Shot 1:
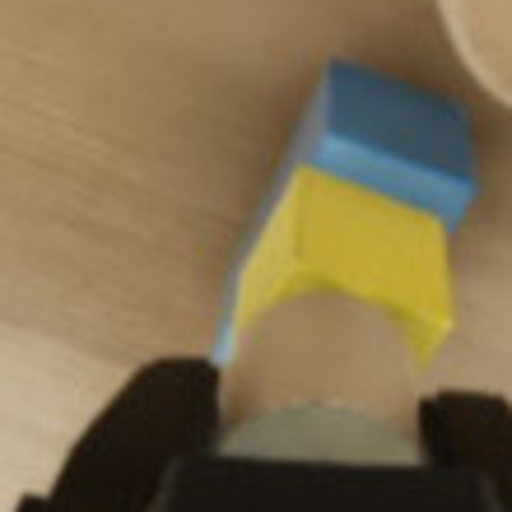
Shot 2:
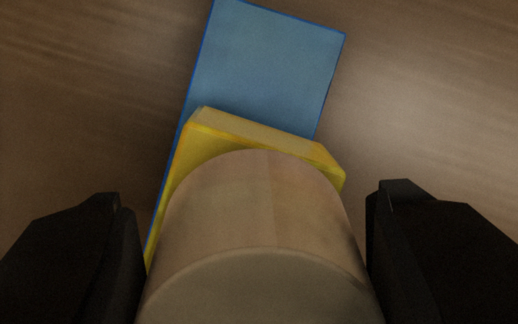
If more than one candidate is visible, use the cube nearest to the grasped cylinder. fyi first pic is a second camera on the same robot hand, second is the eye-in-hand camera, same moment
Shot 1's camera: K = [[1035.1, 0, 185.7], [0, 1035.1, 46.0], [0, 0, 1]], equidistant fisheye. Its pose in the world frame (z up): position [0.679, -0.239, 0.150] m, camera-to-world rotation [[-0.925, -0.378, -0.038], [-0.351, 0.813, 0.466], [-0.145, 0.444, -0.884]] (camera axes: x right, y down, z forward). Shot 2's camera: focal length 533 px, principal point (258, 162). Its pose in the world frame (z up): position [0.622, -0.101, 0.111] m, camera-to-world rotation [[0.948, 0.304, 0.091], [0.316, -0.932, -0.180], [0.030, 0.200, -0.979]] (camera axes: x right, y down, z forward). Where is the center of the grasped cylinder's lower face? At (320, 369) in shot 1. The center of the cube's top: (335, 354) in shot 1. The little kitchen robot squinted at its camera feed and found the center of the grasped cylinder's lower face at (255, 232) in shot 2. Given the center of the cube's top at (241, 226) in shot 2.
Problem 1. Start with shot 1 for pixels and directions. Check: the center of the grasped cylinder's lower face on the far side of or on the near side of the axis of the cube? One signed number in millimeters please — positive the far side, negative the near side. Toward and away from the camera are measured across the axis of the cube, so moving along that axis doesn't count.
0
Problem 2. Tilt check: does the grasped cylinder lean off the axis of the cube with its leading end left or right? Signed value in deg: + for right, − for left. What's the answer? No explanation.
-1
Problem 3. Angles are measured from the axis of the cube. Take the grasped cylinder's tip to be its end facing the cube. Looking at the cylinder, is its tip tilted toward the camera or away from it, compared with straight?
away
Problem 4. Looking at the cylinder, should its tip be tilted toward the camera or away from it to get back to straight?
toward
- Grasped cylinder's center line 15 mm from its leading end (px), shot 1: (318, 423)
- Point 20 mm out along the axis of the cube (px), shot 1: (331, 442)
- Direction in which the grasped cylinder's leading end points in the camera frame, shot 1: [0.13, -0.28, 0.95]
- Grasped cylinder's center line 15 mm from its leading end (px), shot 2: (257, 285)
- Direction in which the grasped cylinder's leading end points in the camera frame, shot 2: [-0.03, -0.37, 0.93]
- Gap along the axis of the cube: 4 mm
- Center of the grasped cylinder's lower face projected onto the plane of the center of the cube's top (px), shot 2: (254, 224)
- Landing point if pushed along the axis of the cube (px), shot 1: (321, 353)
